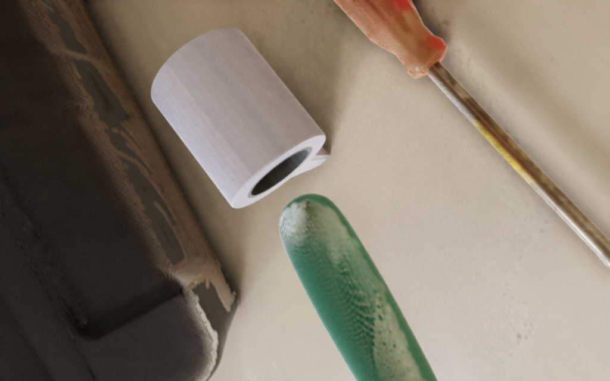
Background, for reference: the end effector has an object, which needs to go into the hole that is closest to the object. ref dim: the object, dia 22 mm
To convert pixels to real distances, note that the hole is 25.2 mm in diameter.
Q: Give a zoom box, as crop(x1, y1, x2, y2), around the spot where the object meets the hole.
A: crop(180, 61, 500, 381)
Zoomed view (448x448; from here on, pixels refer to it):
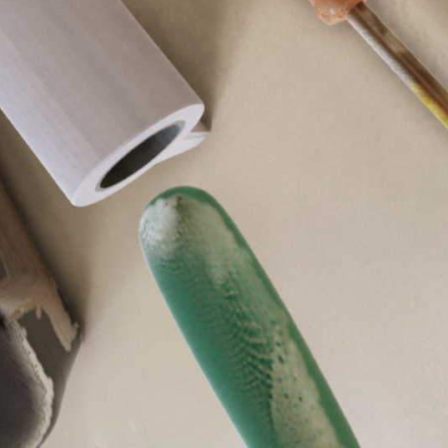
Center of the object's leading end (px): (162, 193)
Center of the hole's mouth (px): (140, 156)
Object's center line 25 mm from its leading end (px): (218, 291)
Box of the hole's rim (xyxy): [99, 124, 180, 188]
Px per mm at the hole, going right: 4.0
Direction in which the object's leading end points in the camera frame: [-0.48, -0.83, 0.27]
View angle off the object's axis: 74.6°
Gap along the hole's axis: 12.9 mm
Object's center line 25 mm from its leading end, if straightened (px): (232, 283)
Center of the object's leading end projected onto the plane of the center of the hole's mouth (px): (128, 149)
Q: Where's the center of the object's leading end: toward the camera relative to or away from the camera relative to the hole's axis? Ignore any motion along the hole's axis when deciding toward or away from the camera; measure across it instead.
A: Toward
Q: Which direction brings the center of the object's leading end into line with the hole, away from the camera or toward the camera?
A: Away
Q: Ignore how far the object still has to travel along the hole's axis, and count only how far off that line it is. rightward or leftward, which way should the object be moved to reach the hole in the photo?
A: rightward
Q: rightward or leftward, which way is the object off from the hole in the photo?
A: leftward
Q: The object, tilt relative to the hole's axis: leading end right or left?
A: Right
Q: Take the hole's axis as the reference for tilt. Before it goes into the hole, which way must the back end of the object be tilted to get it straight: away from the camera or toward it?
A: The back end must be tilted 7.6° away from the camera.
